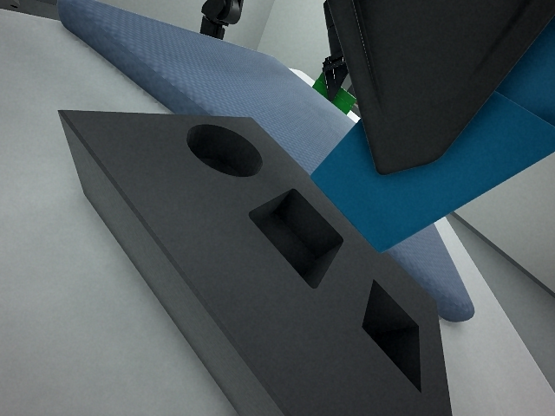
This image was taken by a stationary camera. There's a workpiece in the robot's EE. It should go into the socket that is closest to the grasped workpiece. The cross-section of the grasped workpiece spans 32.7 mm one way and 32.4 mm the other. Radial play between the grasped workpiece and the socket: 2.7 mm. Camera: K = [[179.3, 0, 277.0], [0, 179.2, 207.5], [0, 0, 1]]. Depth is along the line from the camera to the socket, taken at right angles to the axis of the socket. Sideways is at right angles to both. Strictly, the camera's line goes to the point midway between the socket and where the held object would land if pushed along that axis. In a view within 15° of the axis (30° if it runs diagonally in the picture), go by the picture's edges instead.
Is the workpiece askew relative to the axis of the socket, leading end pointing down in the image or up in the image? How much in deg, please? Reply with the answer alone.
1° down
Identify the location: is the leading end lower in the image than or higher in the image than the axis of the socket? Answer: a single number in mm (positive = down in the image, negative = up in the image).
6.1
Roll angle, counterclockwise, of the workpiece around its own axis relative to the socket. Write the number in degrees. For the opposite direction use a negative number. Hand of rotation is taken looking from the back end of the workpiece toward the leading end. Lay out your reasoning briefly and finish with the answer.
Across its leading end, its midline runs from [326, 173] to [388, 238]
Matched to the socket, that would run from [324, 174] to [388, 235]
So it's rolled about 9° clockwise
So: -9
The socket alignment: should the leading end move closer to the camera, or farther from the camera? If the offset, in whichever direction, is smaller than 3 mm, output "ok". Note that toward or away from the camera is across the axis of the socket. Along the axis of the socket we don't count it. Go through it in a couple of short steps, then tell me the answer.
Leading end at [355, 203], socket at [302, 228]
Gap along the axis ≈ 23.6 mm
Pushed straight in, it lands at [316, 234]
Its miss has a component of 6.8 px farther from the camera
Scale that way ≈ 1.36 px/mm
Offset = 6.8 / 1.36 = 5.0 mm
So: closer
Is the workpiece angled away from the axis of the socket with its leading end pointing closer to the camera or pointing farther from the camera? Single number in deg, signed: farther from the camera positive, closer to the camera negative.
-5
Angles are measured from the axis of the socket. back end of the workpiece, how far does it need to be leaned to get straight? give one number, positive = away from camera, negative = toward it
-5°
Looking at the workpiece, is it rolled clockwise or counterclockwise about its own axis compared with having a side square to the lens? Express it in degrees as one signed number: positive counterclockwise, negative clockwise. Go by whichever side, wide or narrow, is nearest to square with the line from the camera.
-3
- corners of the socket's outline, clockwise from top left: [245, 213], [294, 187], [344, 239], [314, 292]
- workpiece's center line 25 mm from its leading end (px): [420, 149]
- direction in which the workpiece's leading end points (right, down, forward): [-0.52, 0.63, 0.57]
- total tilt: 5°
